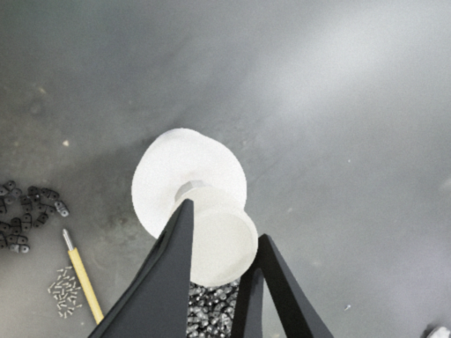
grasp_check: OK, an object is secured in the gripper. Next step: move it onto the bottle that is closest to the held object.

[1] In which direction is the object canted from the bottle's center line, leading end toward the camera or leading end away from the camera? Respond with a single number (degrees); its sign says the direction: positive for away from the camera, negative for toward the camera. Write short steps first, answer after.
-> Leading end at (206, 224)
20 mm back along its center line: (215, 242)
If it were straight, that would be at (214, 243)
The difference has a component of 0.2 px toward the camera
At about 2.06 px/mm, that's 0.2 / 2.06 = 0.1 mm
Its back end leans asin(0.1 / 20) = 0° that way
Final answer: 0
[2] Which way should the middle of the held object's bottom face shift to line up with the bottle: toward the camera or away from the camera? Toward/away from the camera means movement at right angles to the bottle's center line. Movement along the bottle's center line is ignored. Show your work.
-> Leading end at (206, 224), bottle at (199, 210)
Gap along the axis ≈ 39.9 mm
Pushed straight on, it lands at (197, 199)
Its miss has a component of 10.9 px toward the camera
Scale that way ≈ 1.41 px/mm
Offset = 10.9 / 1.41 = 7.7 mm
Final answer: away
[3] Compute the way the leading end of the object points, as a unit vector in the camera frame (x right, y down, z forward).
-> [-0.25, -0.18, 0.95]
